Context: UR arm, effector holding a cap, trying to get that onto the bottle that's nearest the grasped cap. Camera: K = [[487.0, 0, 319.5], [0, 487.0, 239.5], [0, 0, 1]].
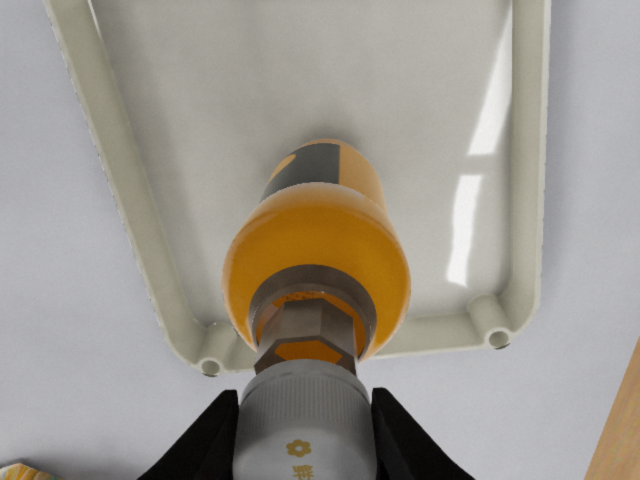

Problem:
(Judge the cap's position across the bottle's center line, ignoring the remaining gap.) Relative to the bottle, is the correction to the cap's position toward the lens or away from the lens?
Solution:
Toward the lens

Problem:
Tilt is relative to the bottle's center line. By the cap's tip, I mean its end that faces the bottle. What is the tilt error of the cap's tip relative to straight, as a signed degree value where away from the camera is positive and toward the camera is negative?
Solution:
-2°

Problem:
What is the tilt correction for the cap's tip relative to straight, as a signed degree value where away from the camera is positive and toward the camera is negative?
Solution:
+2°

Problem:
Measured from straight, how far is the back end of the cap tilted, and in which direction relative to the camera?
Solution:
2°, away from the camera

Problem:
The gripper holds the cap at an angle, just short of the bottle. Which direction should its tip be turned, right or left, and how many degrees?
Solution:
Right, 4 degrees

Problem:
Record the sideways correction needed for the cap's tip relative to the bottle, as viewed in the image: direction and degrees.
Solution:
Right, 4°
